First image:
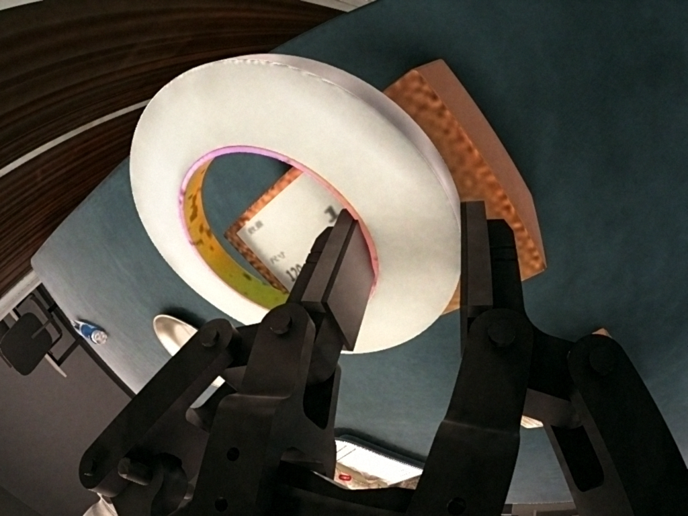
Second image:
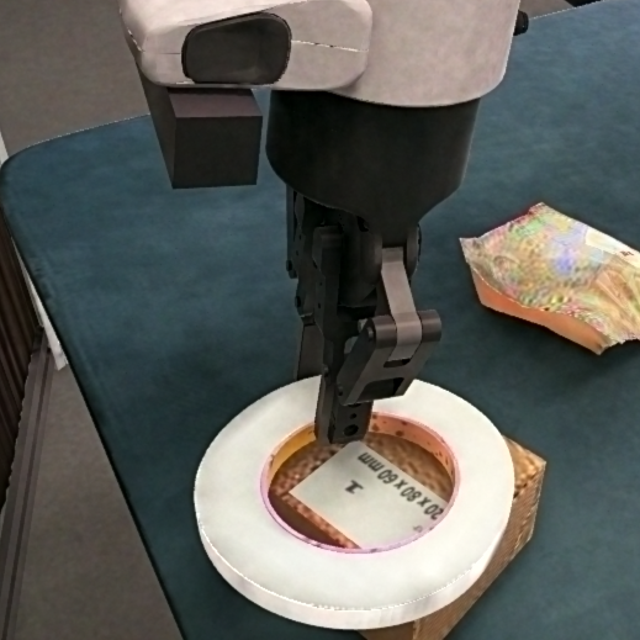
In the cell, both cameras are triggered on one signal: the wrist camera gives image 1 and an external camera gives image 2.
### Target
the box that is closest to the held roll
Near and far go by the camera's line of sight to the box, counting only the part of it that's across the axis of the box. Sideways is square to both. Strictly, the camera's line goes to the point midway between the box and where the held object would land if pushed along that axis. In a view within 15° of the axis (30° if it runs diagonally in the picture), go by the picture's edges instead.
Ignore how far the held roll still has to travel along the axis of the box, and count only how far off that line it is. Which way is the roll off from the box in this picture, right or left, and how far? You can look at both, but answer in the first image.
Left, 27.9 mm
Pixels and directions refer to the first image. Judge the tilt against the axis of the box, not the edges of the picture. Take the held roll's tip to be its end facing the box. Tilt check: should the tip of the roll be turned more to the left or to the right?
right
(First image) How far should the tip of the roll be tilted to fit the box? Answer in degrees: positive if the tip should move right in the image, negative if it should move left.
+7.2°
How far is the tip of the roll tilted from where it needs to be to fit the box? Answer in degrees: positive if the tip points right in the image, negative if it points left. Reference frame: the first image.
-7.2°
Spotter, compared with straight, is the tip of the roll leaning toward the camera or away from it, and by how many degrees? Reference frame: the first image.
Toward the camera, 4.3°
